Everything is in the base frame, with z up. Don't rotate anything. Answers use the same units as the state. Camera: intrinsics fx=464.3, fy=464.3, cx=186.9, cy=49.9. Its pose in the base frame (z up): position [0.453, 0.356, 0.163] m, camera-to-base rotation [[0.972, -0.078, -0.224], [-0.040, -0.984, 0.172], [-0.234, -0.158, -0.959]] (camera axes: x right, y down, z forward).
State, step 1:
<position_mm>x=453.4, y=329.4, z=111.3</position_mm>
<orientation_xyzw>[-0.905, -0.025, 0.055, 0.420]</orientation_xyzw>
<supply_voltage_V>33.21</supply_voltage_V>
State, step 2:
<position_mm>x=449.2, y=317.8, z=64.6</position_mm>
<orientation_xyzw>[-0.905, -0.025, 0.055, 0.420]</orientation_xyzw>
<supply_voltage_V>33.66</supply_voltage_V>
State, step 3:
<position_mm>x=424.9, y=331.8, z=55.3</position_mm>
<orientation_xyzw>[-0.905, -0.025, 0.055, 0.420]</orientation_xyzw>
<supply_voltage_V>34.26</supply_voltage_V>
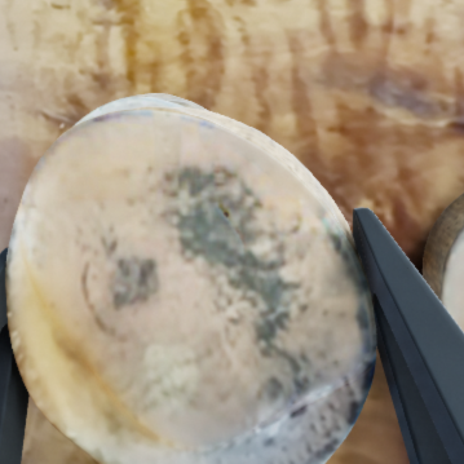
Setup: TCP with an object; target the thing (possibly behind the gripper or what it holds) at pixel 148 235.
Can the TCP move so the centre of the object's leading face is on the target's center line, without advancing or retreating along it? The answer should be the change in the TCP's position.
x=-15.6, y=2.5, z=0.0
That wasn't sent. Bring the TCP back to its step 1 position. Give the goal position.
x=453.4, y=329.4, z=111.3
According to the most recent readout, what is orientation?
[-0.905, -0.025, 0.055, 0.420]
